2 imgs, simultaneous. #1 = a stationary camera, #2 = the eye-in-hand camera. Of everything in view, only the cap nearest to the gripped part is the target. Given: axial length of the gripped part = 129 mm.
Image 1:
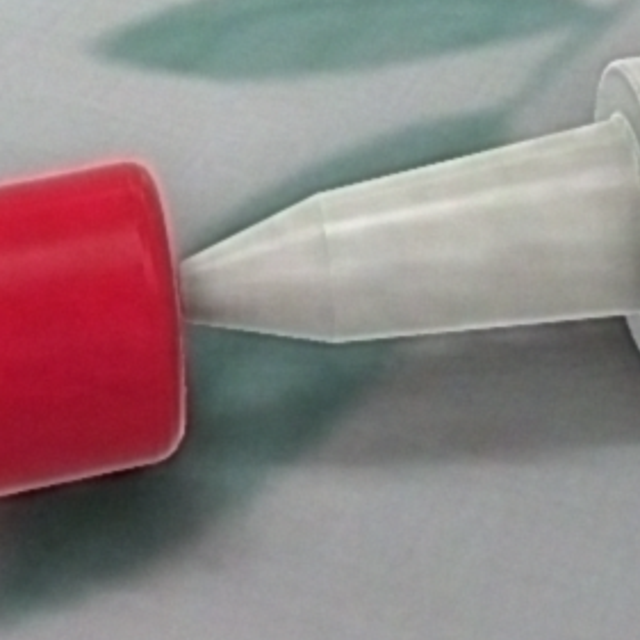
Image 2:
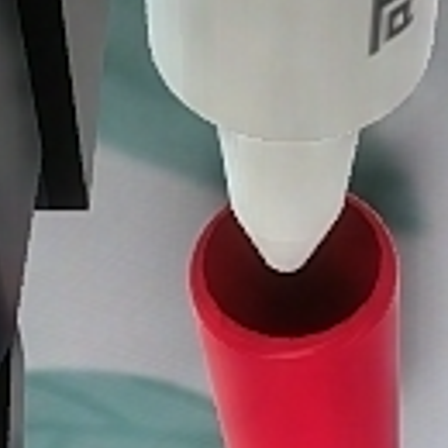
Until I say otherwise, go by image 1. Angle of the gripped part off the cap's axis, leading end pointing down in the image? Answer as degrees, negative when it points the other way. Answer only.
-2
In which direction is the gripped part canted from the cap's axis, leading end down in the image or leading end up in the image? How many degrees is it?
Up, 2°
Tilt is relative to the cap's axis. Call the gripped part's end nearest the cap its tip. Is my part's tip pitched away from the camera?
Yes.
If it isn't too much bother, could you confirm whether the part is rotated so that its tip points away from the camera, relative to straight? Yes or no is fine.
Yes
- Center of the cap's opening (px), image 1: [166, 302]
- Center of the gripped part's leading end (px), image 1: [178, 293]
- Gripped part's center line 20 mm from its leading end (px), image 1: [532, 231]
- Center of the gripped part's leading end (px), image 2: [285, 255]
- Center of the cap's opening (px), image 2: [292, 259]
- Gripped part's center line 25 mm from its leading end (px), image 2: [291, 40]
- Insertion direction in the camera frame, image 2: [0.06, 0.67, 0.74]
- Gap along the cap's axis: 0.7 mm
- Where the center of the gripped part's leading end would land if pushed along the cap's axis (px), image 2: [286, 261]
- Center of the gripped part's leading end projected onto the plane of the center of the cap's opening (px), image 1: [164, 295]
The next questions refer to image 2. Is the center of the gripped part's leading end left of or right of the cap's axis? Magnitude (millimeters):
Left, 0.4 mm
